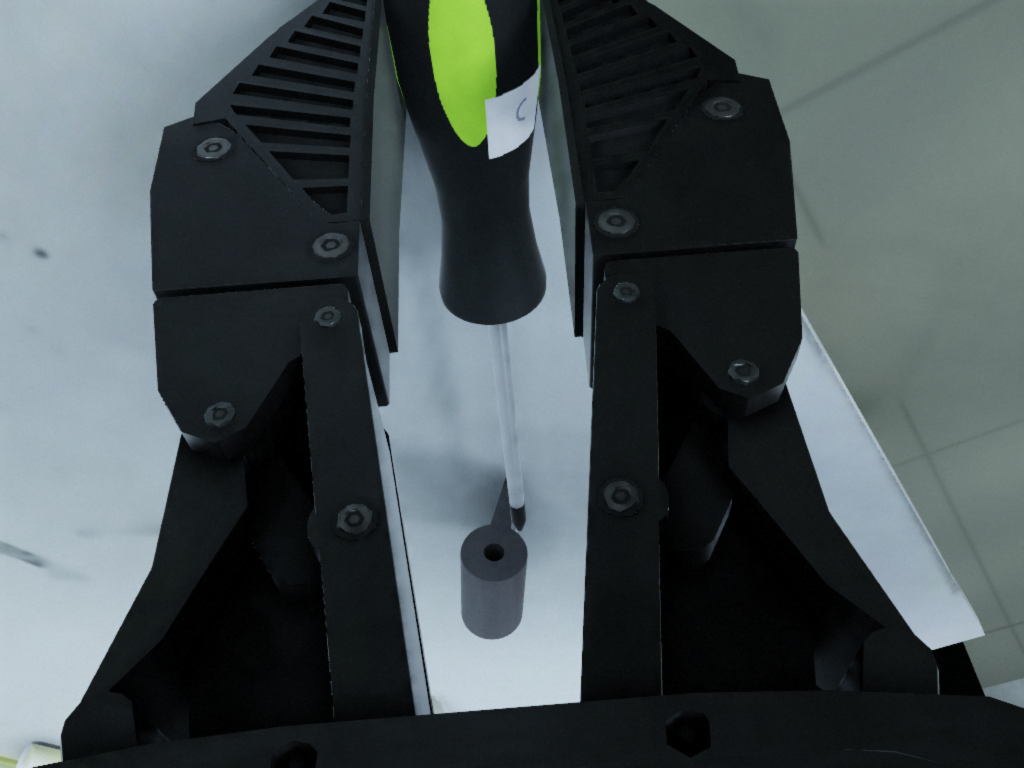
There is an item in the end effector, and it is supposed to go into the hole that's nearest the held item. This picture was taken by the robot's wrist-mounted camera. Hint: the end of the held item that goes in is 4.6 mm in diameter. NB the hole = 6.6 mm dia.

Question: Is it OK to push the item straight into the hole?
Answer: No. Tilt the item's tail end 5.6° right, pivoting on its leading end. Shift the item 7.7 mm left and 1.6 mm farther from the camera. Then slide it straight in.

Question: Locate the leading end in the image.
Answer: (519, 529)

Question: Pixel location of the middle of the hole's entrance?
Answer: (494, 552)

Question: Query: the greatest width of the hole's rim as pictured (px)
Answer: 20 px

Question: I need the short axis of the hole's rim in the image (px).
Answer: 18 px

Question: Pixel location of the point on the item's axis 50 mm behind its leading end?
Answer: (509, 428)

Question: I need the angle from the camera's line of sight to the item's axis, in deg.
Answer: 31.9°

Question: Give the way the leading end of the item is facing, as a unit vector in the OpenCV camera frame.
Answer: [0.06, 0.65, 0.75]

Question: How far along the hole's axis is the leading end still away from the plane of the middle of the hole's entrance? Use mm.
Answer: 16.5 mm

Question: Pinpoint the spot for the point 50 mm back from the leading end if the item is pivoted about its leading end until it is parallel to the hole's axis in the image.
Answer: (527, 425)

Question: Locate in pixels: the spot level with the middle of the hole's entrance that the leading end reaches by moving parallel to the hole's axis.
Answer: (517, 557)

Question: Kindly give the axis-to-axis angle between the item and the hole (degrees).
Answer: 5.8°
